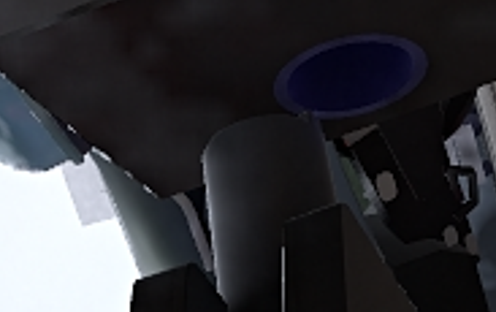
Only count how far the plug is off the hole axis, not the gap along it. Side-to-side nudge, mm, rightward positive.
11.8 mm
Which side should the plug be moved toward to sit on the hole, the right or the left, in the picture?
right
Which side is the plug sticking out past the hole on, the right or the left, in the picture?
left
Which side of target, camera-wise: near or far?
Near.
